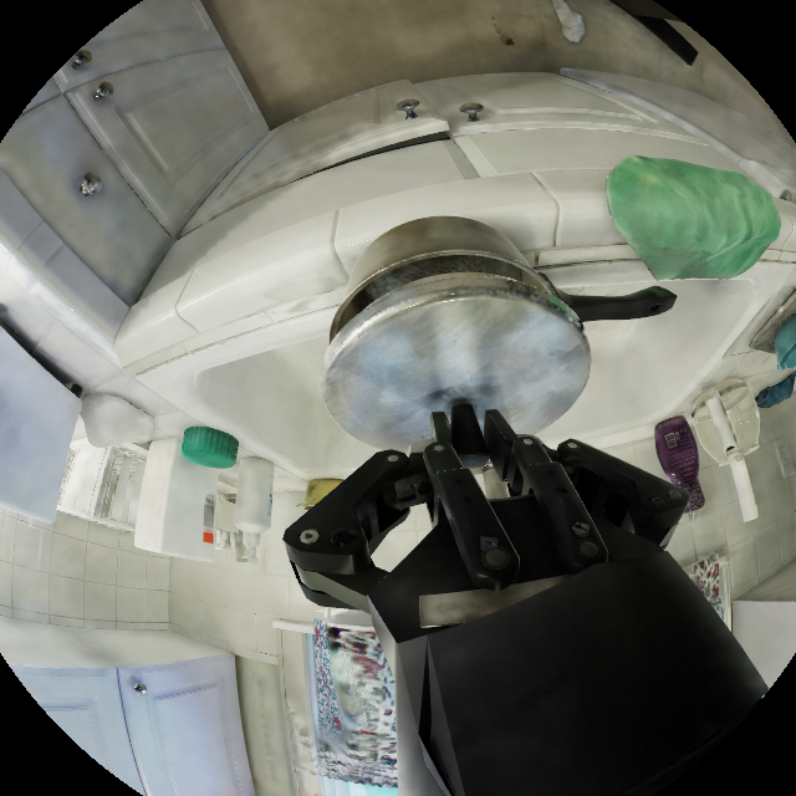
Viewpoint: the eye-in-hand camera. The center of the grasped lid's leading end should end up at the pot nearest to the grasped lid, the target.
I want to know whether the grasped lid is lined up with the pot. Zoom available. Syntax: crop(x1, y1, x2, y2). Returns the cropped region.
crop(250, 150, 650, 550)
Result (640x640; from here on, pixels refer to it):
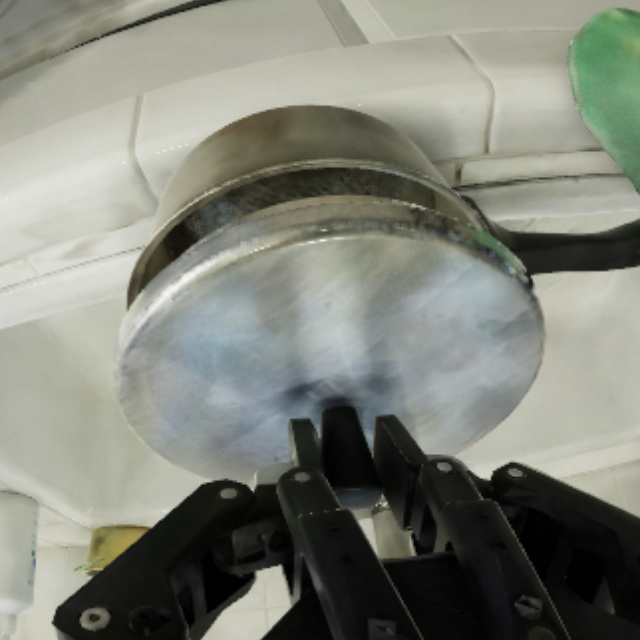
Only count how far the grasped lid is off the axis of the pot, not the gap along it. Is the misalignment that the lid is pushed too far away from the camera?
No
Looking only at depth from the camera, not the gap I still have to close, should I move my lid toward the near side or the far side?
Toward the far side.
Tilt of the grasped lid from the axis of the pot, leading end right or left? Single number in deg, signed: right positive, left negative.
0.0
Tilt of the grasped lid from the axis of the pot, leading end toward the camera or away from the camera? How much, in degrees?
away, 5.1°
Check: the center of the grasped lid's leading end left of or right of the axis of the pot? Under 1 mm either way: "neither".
right
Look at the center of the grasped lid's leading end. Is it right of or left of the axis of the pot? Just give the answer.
right
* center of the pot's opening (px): (317, 316)
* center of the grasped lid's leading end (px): (328, 351)
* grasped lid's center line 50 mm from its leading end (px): (347, 473)
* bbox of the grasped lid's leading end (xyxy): [139, 194, 507, 442]
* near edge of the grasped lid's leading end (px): (301, 197)
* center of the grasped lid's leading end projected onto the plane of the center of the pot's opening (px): (319, 297)
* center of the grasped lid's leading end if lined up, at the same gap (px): (326, 369)
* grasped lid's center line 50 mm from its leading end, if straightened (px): (347, 478)
